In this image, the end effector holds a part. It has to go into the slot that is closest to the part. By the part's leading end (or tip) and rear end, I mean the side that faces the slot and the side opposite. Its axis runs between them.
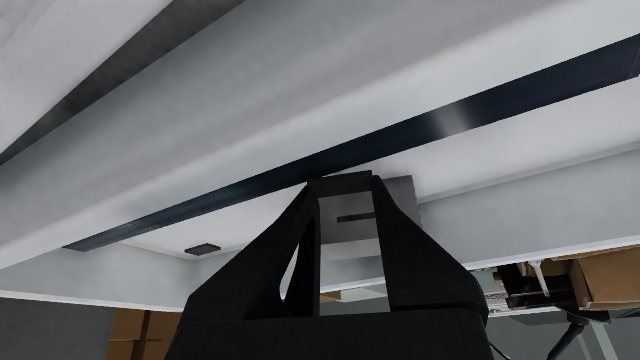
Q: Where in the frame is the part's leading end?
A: [344, 192]
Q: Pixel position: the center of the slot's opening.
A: [362, 216]
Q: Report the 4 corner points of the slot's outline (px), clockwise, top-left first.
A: [336, 216], [389, 210], [390, 216], [336, 222]
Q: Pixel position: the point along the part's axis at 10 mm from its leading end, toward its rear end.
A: [340, 182]
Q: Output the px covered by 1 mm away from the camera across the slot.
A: 1.7
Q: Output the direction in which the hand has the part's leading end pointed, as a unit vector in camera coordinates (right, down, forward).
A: [0.23, 0.46, 0.86]
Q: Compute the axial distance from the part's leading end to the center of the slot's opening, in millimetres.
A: 31.7
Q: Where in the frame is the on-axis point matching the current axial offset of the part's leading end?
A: [356, 191]
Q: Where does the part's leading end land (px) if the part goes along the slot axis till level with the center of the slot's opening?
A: [353, 216]
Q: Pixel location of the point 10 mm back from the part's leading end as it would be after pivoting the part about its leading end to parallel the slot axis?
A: [341, 182]
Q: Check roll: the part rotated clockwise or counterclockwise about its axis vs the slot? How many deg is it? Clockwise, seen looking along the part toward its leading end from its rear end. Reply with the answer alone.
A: 0.7° clockwise
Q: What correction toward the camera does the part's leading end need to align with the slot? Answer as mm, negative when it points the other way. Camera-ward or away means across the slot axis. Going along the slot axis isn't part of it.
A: 1.5
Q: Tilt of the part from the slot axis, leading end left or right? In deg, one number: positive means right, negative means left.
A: 1.2
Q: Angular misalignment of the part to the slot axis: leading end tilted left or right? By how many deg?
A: 1.2° right
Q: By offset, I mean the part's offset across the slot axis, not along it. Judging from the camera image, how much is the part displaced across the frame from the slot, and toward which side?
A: 5.1 mm toward the left
